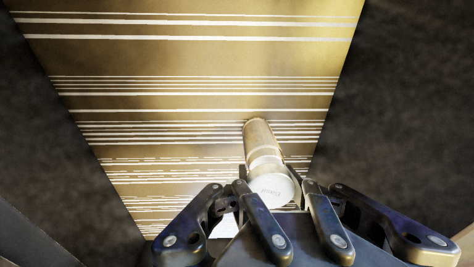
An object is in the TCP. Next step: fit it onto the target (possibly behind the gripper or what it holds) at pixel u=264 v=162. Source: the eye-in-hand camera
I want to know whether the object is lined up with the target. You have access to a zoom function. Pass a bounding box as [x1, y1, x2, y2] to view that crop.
[200, 120, 300, 220]
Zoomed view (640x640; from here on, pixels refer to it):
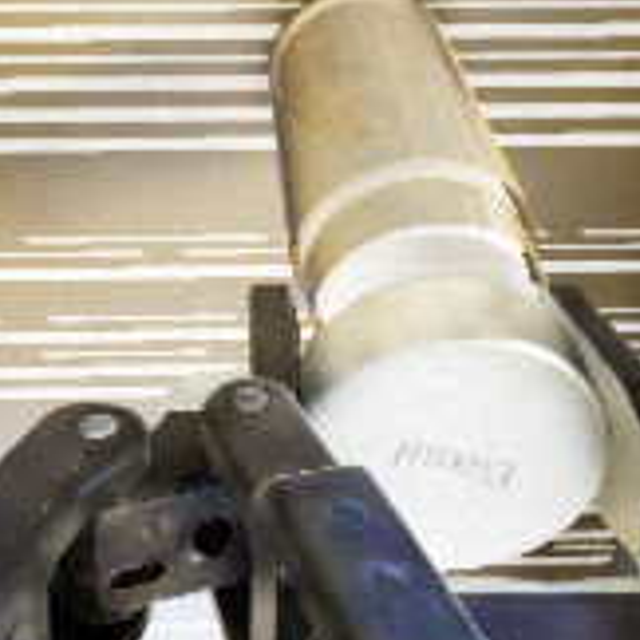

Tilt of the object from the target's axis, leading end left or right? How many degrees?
0°

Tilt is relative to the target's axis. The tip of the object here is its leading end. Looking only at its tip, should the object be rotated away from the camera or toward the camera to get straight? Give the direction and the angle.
Toward the camera, 6°

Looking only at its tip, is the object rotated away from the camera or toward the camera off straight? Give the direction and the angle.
Away from the camera, 6°

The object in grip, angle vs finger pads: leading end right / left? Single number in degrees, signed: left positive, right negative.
0

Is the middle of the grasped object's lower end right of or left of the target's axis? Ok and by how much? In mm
2 mm left
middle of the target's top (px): (416, 269)
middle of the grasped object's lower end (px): (435, 393)
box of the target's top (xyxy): [295, 169, 536, 356]
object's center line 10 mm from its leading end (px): (448, 443)
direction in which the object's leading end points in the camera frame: [0.00, -0.42, 0.91]
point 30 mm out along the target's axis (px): (455, 404)
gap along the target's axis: 27 mm
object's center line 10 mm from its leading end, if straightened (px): (450, 448)
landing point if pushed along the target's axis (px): (403, 273)
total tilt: 6°
